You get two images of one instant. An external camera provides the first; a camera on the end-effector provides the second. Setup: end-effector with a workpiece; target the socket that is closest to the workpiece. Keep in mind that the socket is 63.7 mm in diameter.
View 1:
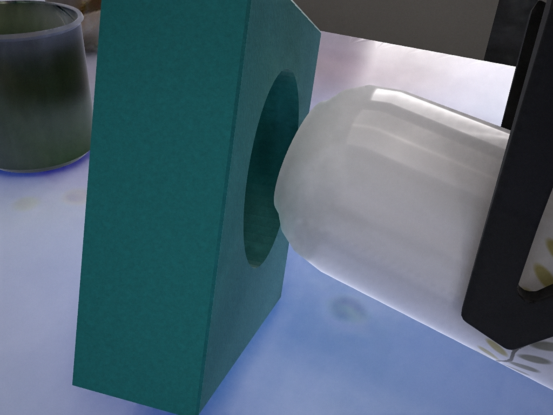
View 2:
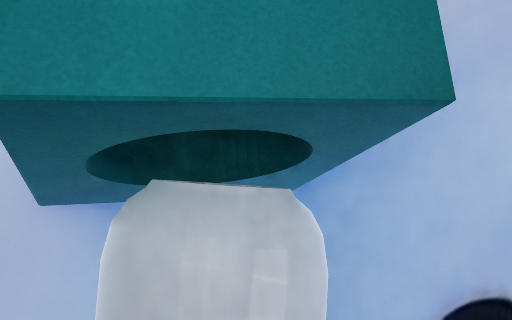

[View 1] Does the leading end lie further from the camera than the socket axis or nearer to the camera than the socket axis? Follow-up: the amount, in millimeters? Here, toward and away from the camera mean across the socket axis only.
Further, 3.4 mm

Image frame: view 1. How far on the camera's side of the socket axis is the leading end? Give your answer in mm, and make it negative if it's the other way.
-3.4

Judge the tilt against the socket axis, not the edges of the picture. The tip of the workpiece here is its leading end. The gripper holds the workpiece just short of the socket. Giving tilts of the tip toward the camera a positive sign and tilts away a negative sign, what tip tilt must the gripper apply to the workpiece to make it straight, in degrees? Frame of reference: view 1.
+4.4°

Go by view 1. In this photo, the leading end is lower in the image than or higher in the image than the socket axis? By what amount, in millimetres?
Higher, 5.8 mm

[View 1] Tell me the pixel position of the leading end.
[302, 156]

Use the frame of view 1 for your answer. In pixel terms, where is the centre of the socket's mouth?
[274, 170]

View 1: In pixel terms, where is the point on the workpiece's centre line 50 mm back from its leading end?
[449, 221]

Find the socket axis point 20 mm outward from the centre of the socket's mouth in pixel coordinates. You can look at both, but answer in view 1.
[336, 180]

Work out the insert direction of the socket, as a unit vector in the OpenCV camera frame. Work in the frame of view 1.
[-0.96, -0.18, 0.20]

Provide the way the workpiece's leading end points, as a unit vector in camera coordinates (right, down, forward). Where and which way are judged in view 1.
[-0.88, -0.42, 0.25]

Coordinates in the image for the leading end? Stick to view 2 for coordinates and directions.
[221, 184]

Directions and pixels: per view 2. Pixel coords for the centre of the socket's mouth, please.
[201, 163]

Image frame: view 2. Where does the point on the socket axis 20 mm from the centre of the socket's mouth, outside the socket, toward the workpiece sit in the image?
[207, 232]

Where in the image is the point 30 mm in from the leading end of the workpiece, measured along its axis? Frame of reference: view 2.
[214, 293]

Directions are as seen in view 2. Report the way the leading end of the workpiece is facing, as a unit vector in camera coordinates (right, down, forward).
[0.07, -1.00, 0.04]

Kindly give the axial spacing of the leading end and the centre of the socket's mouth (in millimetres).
7.5 mm

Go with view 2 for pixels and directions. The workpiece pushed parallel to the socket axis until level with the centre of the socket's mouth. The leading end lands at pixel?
[219, 158]

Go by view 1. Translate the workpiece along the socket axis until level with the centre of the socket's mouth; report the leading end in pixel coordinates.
[280, 152]
